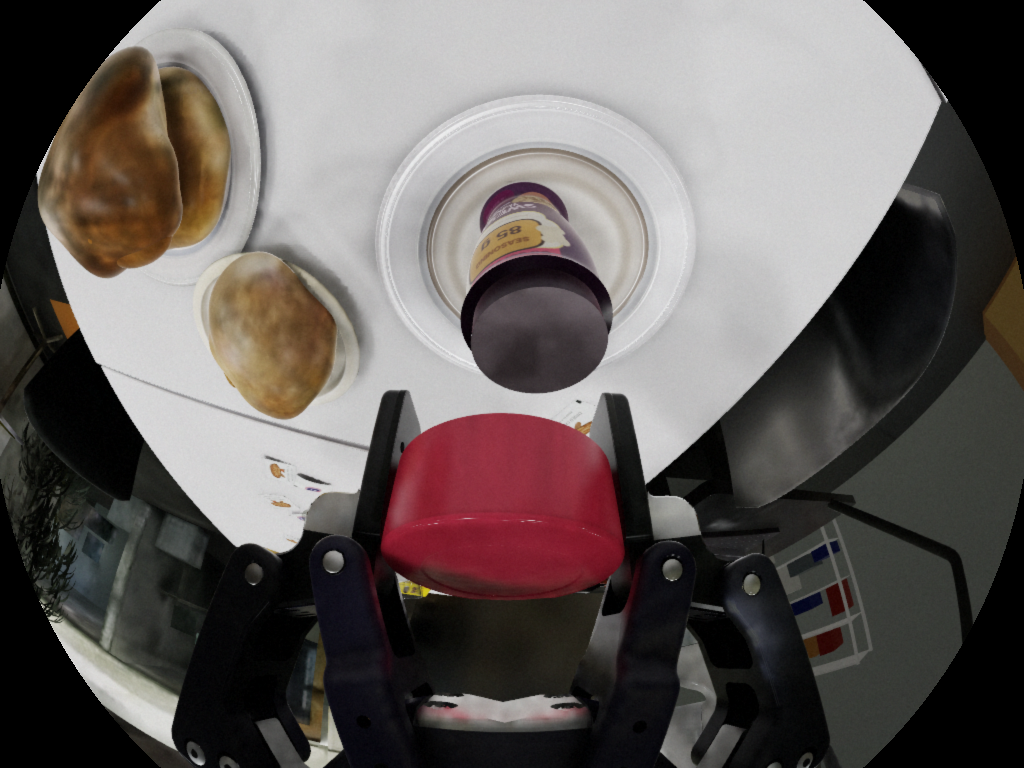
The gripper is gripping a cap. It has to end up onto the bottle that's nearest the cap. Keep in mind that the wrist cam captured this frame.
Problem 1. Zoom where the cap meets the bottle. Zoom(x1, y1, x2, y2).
zoom(260, 120, 810, 670)
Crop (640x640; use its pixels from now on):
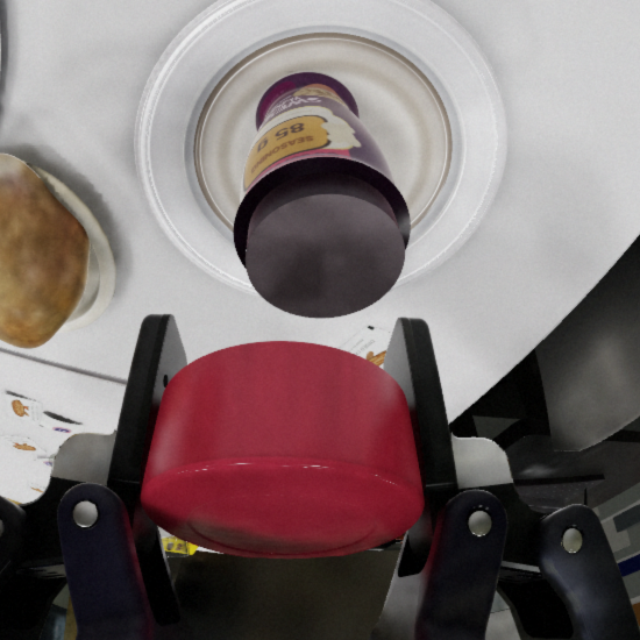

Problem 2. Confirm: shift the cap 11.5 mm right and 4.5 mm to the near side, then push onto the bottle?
No. Swing the cap's tail end 5.5 deg to the far side, pivoting on its leading end. Then make that move, and slide it straight on.
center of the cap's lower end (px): [284, 426]
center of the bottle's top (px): [326, 263]
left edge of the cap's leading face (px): [166, 425]
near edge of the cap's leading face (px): [271, 339]
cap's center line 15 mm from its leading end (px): [282, 493]
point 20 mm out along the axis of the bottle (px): [332, 320]
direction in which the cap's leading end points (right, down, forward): [0.01, -0.65, 0.76]
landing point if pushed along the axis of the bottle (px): [283, 279]
